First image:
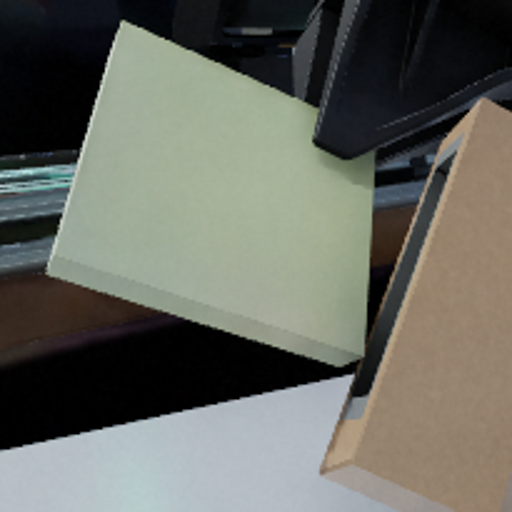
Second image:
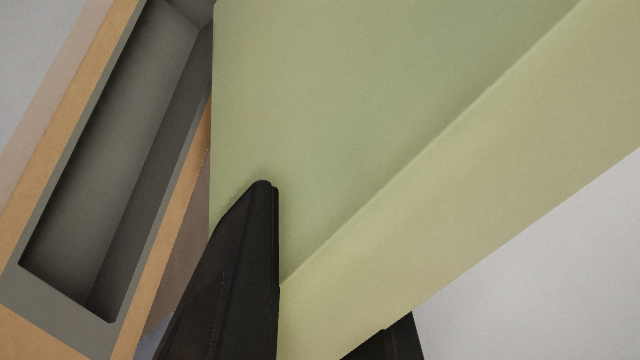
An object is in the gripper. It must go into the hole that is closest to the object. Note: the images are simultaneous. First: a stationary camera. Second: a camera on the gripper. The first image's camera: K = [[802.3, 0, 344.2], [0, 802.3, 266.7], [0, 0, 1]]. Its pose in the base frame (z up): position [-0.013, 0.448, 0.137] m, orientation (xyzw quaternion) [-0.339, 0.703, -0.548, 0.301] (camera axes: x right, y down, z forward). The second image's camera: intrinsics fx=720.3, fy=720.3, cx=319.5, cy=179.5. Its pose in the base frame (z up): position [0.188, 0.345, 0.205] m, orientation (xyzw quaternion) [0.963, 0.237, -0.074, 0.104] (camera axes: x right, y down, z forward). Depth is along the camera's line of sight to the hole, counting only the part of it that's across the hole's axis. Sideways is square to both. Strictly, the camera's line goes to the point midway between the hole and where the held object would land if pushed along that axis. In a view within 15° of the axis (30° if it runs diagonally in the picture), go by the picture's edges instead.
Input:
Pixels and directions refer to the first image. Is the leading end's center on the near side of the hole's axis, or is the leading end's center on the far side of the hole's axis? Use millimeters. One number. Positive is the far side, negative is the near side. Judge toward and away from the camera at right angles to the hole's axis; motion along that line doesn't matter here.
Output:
18.0
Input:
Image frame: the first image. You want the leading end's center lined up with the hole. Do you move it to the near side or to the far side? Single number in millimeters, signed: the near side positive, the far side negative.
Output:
18.0
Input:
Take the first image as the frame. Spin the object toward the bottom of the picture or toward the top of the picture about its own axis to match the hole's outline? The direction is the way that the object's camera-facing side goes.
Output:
down
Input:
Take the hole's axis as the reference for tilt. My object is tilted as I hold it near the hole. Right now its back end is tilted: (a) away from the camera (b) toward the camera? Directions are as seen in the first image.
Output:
b
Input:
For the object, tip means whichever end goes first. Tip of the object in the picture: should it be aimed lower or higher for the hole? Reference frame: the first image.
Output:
lower
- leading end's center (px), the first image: [359, 244]
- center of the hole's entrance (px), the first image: [405, 269]
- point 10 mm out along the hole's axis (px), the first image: [372, 252]
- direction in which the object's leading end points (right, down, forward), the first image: [0.89, 0.28, 0.36]
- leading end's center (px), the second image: [249, 165]
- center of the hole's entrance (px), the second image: [151, 101]
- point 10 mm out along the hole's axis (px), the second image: [180, 76]
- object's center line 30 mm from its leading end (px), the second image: [355, 40]
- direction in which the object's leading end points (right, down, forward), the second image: [-0.55, 0.56, 0.62]
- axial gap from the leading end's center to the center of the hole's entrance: 11.2 mm
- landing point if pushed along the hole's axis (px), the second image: [213, 187]
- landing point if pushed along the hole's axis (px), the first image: [394, 262]
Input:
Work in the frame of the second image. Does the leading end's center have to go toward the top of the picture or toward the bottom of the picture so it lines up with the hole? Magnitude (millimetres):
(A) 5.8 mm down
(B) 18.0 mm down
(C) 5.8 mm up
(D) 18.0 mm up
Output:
D
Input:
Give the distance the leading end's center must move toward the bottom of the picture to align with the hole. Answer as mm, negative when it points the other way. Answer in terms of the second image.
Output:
-18.0
